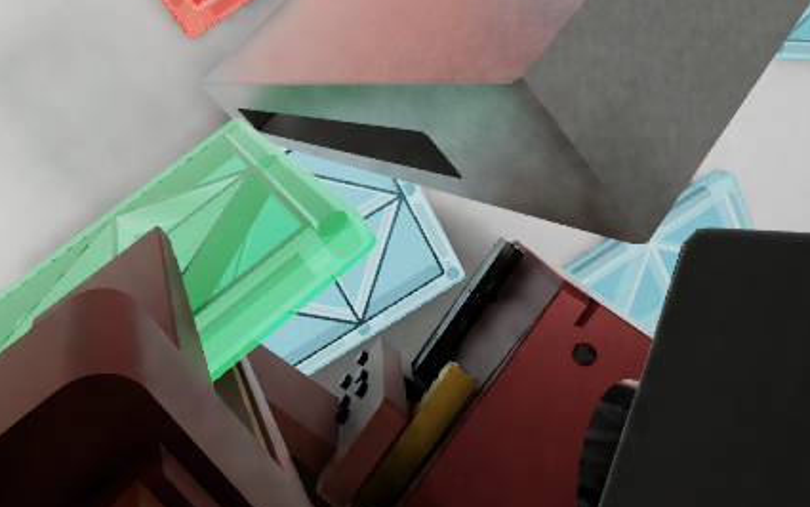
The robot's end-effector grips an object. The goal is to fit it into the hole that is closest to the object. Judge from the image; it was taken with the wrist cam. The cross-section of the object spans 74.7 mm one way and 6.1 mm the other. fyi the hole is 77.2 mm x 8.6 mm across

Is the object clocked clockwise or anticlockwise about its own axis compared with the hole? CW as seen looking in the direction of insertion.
clockwise
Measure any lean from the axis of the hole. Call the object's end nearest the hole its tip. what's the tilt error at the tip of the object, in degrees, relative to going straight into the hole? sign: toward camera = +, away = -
+5°
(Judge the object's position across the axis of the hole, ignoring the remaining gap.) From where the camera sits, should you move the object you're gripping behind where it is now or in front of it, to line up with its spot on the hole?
In front
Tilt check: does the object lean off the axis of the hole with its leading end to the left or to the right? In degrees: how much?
right, 10°
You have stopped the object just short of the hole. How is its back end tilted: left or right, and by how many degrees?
Left, 10°
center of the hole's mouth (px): (312, 131)
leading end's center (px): (287, 159)
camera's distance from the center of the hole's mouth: 10.6 cm
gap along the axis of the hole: 5.8 mm
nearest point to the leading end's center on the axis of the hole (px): (290, 154)
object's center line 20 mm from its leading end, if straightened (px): (214, 238)
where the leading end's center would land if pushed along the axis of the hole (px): (307, 137)
